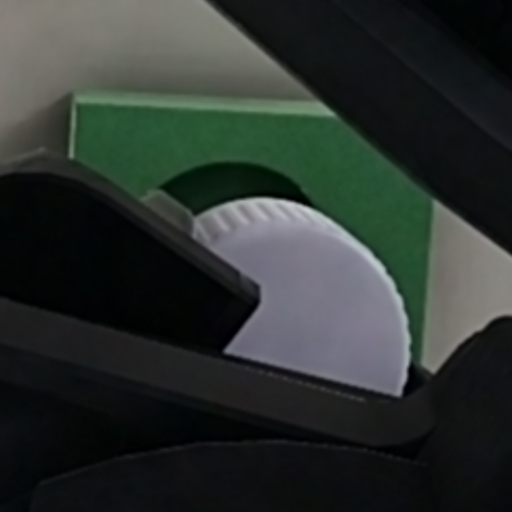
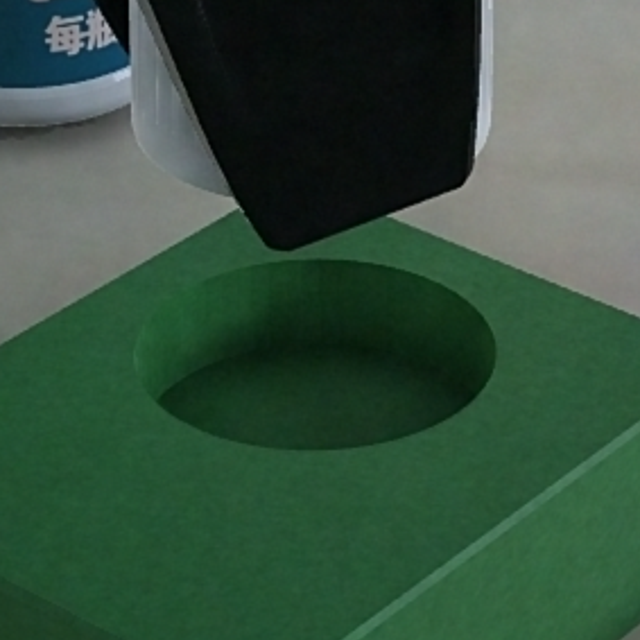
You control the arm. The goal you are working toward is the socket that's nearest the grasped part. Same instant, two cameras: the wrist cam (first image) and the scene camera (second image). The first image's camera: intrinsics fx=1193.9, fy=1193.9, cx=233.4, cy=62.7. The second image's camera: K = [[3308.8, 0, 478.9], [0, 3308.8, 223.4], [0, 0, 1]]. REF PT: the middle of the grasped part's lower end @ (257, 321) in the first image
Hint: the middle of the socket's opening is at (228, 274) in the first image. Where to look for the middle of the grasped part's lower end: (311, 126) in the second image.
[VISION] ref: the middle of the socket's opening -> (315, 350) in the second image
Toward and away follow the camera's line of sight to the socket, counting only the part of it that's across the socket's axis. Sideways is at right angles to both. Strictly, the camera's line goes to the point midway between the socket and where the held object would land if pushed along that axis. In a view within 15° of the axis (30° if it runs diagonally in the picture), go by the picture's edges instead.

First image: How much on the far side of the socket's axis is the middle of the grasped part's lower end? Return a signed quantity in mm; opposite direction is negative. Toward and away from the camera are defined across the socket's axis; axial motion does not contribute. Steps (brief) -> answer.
The first image: leading end at (257, 321), socket at (228, 274)
The second image: leading end at (311, 126), socket at (315, 350)
Let g be the gap along the axis, d the offset away from the first image's camera, and s the offset to the right in the first image
s ≈ -0.1 mm
In the first image it looks 7.9 mm out along the axis: 0.28 g + 0.96 d = 7.9
In the second image it looks 22.4 mm out along the axis: 0.85 g - 0.53 d - 0.05 s = 22.4
Solving: g = 26.6 mm, d = 0.5 mm
Answer: 0.5
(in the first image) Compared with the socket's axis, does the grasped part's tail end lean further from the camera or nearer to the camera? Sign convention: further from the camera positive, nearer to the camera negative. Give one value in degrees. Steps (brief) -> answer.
Leading end at (257, 321)
10 mm back along its center line: (269, 338)
If it were straight, that would be at (270, 341)
The difference has a component of 2.7 px nearer to the camera
At about 7.07 px/mm, that's 2.7 / 7.07 = 0.4 mm
Its tail end leans asin(0.4 / 10) = 2° that way, so its leading end points further from the camera
Answer: -2
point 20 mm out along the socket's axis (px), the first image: (248, 306)
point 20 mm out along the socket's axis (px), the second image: (313, 182)
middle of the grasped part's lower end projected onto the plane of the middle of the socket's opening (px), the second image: (314, 352)
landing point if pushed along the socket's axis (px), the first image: (229, 276)
